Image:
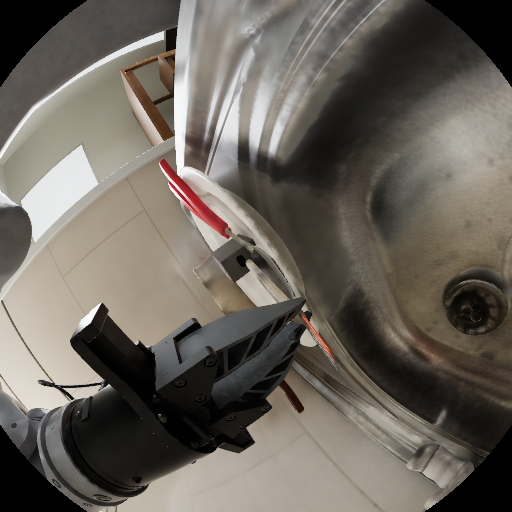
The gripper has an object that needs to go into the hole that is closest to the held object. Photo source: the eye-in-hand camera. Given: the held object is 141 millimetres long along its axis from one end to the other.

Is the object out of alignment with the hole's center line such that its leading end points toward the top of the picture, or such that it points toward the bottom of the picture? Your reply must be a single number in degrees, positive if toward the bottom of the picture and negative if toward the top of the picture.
-1
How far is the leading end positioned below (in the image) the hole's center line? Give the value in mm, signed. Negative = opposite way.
-1.7
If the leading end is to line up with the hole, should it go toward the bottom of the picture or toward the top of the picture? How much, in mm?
down, 1.7 mm
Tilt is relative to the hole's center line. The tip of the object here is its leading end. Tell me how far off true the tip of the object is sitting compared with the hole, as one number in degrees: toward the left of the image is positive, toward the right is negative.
-10°
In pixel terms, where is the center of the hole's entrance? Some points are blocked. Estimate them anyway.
[241, 261]
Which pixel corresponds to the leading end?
[250, 264]
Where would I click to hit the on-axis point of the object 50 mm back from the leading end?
[267, 285]
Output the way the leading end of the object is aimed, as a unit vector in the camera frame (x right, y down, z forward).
[-0.29, -0.28, 0.91]
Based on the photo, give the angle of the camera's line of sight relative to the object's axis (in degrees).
25°
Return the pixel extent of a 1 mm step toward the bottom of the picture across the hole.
0.9
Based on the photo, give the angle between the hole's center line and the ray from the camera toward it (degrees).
29°
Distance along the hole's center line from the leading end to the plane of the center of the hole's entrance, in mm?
18.9 mm
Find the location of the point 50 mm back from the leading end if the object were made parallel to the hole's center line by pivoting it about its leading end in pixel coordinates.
[277, 282]
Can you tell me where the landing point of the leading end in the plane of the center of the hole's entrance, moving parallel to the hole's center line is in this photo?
[242, 259]
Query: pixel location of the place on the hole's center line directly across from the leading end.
[249, 266]
